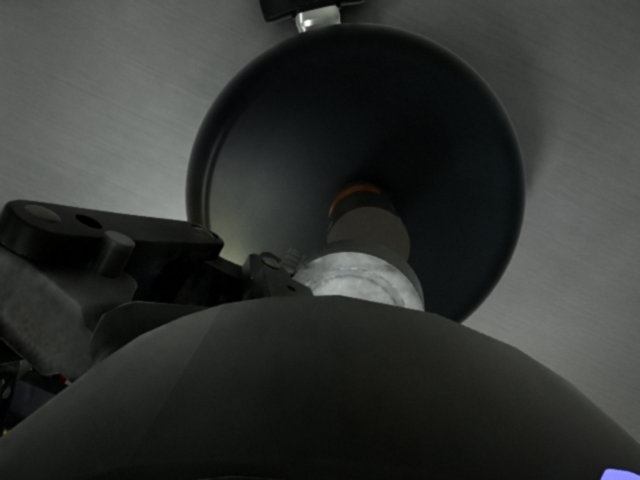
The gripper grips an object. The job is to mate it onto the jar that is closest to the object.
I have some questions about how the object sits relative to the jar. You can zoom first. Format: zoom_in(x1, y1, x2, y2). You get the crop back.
zoom_in(180, 70, 510, 400)
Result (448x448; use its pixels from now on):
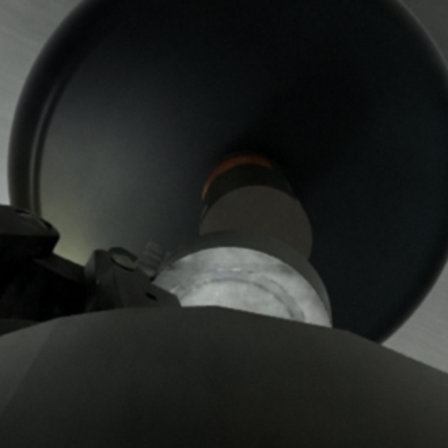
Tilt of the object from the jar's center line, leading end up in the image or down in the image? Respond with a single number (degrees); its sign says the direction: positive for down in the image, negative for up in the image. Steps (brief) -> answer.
Leading end at (236, 318)
10 mm back along its center line: (232, 338)
If it were straight, that would be at (237, 336)
The difference has a component of 1.7 px down in the image
At about 4.56 px/mm, that's 1.7 / 4.56 = 0.4 mm
Its back end leans asin(0.4 / 10) = 2° that way, so its leading end points up in the image
=> -2
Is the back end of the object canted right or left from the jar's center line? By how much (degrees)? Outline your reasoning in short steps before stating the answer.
Leading end at (236, 318)
10 mm back along its center line: (232, 338)
If it were straight, that would be at (237, 336)
The difference has a component of 5.4 px left
At about 4.91 px/mm, that's 5.4 / 4.91 = 1.1 mm
Its back end leans asin(1.1 / 10) = 6° that way, so its leading end points right
=> Left, 6 degrees
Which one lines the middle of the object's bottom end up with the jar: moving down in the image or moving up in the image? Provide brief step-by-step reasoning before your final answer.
Leading end at (236, 318), jar at (255, 241)
Gap along the axis ≈ 100.6 mm
Pushed straight on, it lands at (230, 213)
Its miss has a component of 27.7 px up in the image
Scale that way ≈ 2.73 px/mm
Offset = 27.7 / 2.73 = 10.1 mm
=> Down
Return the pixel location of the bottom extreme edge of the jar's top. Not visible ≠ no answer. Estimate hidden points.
(254, 295)
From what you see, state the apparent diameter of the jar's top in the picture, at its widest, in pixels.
114 px
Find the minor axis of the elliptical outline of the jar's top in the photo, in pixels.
108 px
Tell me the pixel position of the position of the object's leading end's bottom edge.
(235, 401)
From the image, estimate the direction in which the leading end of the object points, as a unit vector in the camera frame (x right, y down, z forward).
[0.15, -0.28, 0.95]
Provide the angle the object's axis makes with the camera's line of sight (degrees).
24 degrees
